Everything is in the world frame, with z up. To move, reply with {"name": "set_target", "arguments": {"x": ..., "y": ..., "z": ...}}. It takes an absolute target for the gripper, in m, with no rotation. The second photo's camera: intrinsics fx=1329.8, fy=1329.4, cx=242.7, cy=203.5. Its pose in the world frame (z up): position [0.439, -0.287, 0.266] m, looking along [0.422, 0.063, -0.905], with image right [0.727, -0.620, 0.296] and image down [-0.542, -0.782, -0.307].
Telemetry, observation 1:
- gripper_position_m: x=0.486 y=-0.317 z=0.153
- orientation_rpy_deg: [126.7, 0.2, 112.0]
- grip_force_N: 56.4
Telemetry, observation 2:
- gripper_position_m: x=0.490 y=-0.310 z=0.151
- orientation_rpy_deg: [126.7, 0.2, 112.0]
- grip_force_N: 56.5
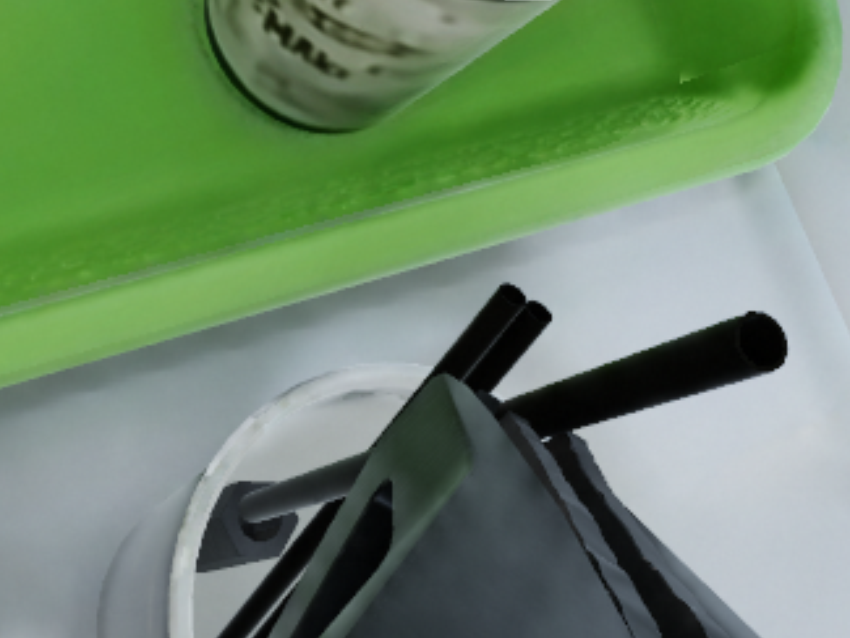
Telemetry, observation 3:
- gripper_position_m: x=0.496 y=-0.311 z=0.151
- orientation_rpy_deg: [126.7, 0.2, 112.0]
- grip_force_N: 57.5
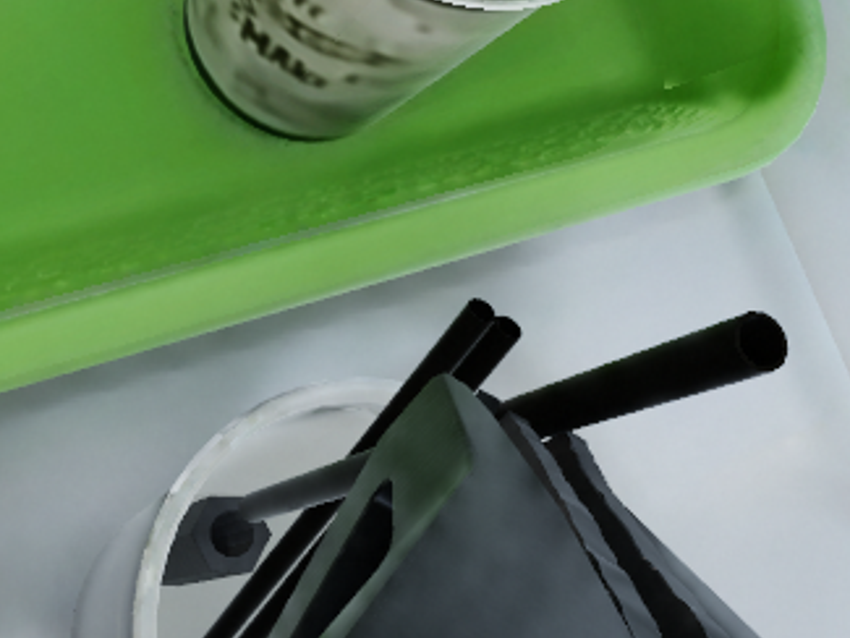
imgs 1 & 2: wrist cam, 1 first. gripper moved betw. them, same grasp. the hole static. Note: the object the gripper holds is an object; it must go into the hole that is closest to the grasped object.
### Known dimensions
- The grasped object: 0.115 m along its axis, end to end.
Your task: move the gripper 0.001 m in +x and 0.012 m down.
{"name": "set_target", "arguments": {"x": 0.497, "y": -0.311, "z": 0.139}}
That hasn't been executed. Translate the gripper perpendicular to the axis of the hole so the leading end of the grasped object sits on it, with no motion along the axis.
{"name": "set_target", "arguments": {"x": 0.498, "y": -0.315, "z": 0.151}}
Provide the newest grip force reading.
57.5 N
